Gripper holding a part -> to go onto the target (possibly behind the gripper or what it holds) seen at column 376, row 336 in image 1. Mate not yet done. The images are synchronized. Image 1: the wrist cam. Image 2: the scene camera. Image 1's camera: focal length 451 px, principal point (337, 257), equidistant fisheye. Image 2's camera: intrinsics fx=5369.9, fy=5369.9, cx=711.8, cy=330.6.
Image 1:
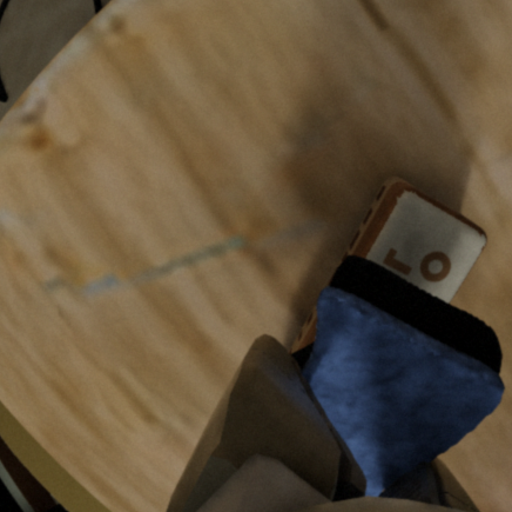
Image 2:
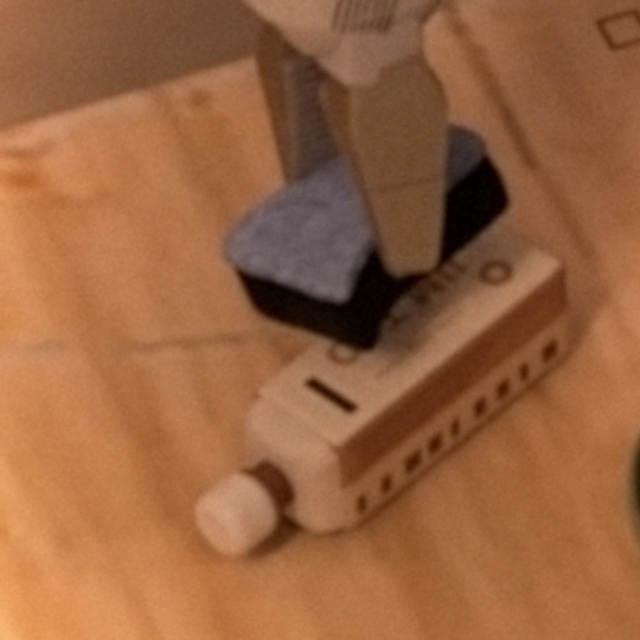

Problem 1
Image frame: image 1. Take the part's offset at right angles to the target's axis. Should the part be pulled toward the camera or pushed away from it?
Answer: pushed
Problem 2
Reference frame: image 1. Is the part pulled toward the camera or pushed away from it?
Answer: pulled
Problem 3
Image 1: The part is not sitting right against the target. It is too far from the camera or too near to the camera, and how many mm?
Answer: Too near to the camera, by 2 mm.
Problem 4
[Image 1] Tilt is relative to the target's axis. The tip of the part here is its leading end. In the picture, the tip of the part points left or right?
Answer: right
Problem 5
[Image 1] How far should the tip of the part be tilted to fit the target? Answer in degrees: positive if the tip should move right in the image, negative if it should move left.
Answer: -16.5°
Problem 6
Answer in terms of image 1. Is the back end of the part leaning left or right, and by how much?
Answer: Left, 16.5°
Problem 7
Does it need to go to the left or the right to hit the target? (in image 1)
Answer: right
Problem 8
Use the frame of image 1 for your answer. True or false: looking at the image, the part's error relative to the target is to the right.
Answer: False
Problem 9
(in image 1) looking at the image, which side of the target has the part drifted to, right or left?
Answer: left
